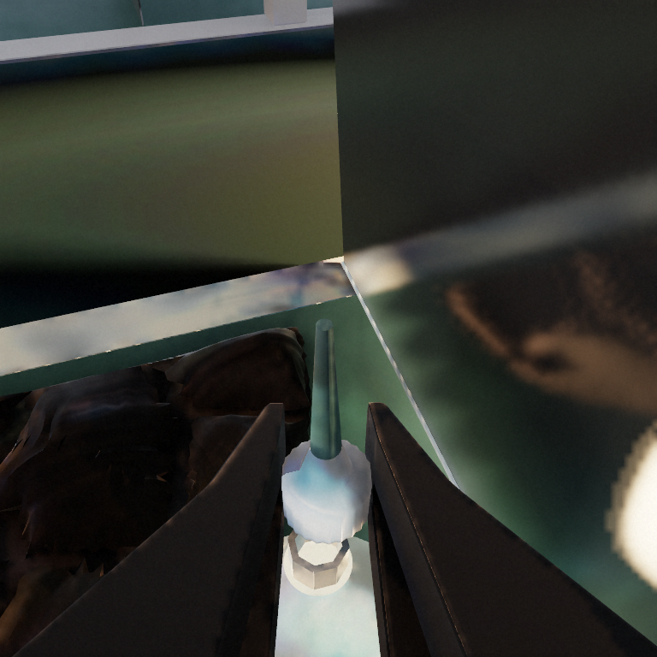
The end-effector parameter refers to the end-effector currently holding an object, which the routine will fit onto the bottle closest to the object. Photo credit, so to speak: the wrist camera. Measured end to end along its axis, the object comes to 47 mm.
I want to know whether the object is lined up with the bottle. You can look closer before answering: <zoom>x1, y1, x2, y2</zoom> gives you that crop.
<zoom>180, 330, 470, 620</zoom>
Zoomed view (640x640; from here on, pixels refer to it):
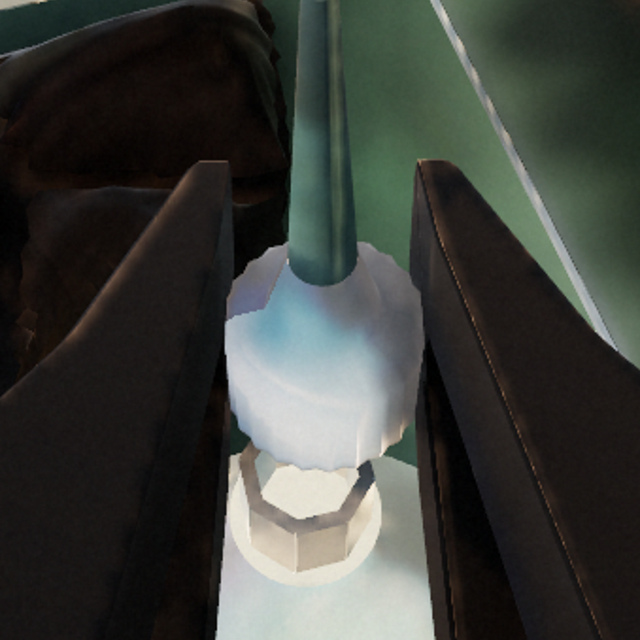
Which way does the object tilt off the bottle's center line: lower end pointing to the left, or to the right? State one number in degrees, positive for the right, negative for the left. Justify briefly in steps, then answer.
Lower end at (324, 380)
30 mm back along its center line: (320, 159)
If it were straight, that would be at (332, 151)
The difference has a component of 11.5 px to the left
At about 14.78 px/mm, that's 11.5 / 14.78 = 0.8 mm
Its tail end leans asin(0.8 / 30) = 2° that way, so its lower end points to the right
Answer: 2
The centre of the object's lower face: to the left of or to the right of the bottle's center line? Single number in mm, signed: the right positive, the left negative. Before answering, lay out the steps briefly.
Lower end at (324, 380), bottle at (306, 468)
Gap along the axis ≈ 14.9 mm
Pushed straight on, it lands at (321, 465)
Its miss has a component of 15.0 px to the right
Scale that way ≈ 11.08 px/mm
Offset = 15.0 / 11.08 = 1.4 mm
Answer: 1.4
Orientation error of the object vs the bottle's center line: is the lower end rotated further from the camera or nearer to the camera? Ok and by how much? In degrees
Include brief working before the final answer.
Lower end at (324, 380)
30 mm back along its center line: (320, 159)
If it were straight, that would be at (332, 151)
The difference has a component of 7.9 px nearer to the camera
At about 11.6 px/mm, that's 7.9 / 11.6 = 0.7 mm
Its tail end leans asin(0.7 / 30) = 1° that way, so its lower end points further from the camera
Answer: 1° further
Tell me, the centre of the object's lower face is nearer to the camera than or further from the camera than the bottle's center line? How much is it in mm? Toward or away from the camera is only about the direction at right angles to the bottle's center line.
0.3 mm further
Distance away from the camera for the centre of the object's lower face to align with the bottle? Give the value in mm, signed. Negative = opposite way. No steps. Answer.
-0.3
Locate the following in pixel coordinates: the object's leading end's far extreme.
(326, 295)
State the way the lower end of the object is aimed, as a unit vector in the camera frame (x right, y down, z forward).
[0.01, 0.69, 0.72]
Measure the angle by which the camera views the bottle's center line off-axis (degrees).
27
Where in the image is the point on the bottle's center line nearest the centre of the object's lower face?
(308, 383)
